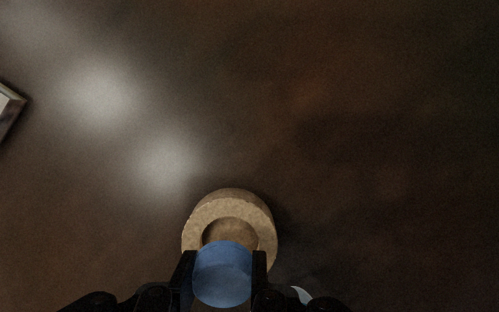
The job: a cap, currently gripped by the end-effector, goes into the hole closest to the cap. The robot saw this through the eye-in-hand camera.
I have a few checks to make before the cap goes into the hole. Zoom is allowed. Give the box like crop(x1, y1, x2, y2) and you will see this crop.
crop(170, 182, 300, 312)
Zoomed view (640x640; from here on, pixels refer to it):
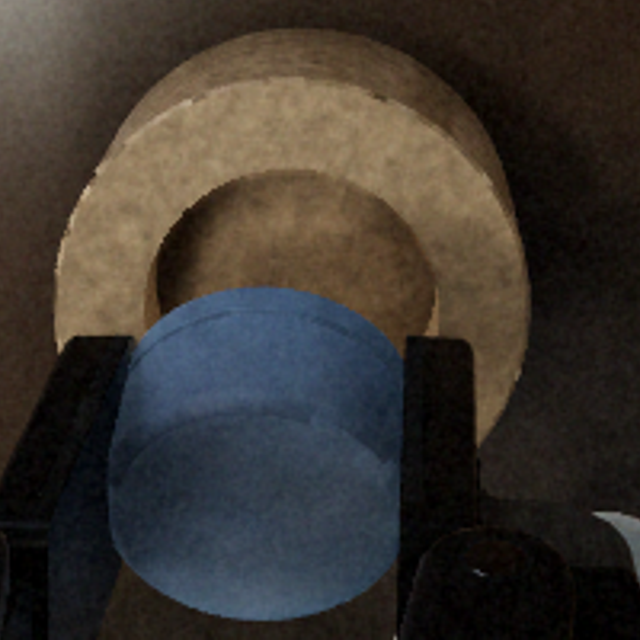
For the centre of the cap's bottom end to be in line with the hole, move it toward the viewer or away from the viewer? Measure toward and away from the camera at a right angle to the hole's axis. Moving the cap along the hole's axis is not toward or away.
away
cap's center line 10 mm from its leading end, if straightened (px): (261, 447)
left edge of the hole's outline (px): (145, 289)
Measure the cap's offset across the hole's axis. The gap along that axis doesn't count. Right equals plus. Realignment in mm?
1 mm
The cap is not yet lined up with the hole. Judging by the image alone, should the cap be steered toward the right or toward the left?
Toward the right
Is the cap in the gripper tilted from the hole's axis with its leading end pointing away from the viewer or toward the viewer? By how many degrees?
toward, 17°
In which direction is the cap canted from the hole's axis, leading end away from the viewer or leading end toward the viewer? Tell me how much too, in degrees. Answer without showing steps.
toward, 17°
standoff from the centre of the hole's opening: 26 mm
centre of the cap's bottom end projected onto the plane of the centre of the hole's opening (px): (285, 295)
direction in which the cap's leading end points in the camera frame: [0.02, -0.42, 0.91]
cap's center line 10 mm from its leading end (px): (260, 472)
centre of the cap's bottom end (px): (269, 398)
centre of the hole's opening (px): (291, 311)
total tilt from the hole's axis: 17°
